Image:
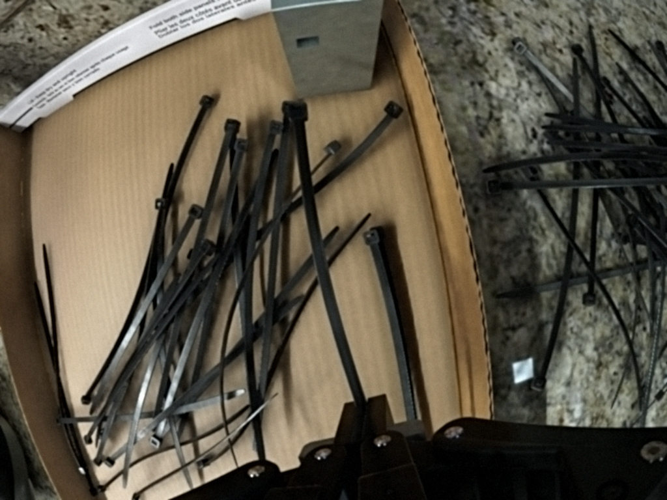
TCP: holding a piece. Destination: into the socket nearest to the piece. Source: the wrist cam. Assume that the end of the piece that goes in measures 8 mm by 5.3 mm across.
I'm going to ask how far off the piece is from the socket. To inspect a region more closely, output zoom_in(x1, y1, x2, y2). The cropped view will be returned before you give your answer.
zoom_in(180, 10, 390, 220)
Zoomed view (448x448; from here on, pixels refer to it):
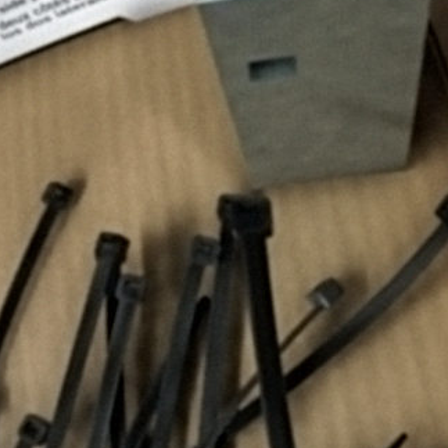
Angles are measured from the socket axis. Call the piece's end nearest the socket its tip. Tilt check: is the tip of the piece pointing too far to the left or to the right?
left
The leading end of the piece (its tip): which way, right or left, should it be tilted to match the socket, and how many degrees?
Right, 8°
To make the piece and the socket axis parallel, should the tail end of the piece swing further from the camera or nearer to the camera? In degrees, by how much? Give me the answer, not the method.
1 deg further
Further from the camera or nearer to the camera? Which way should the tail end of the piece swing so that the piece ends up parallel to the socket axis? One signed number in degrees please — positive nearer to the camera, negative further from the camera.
-1
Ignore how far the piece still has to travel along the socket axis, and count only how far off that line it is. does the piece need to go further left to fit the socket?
no
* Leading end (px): (248, 200)
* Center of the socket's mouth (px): (272, 68)
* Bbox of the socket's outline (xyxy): [245, 55, 299, 82]
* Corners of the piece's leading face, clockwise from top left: (228, 199), (266, 189), (268, 201), (231, 211)
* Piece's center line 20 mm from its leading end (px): (275, 296)
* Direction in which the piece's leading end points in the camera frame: [-0.26, -0.96, 0.03]
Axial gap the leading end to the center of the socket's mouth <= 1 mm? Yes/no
No
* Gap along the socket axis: 29.6 mm
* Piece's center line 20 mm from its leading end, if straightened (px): (259, 300)
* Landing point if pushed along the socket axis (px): (235, 73)
